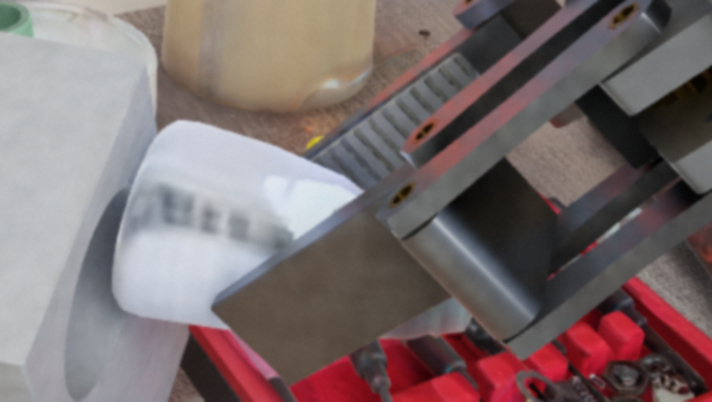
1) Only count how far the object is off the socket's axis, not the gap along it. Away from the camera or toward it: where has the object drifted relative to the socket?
Away from it
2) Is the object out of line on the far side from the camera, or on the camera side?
On the far side from the camera, 12.4 mm.
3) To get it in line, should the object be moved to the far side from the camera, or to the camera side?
To the camera side, 12.4 mm.
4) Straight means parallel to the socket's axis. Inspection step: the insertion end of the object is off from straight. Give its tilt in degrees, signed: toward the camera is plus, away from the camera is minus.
2°
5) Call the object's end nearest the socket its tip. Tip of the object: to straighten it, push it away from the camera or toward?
Away
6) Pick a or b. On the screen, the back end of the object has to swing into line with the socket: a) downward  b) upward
b
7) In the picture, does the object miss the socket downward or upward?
It misses upward in the picture.
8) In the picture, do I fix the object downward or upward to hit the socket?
Fix it downward in the picture.
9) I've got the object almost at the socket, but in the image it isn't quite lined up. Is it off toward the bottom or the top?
top
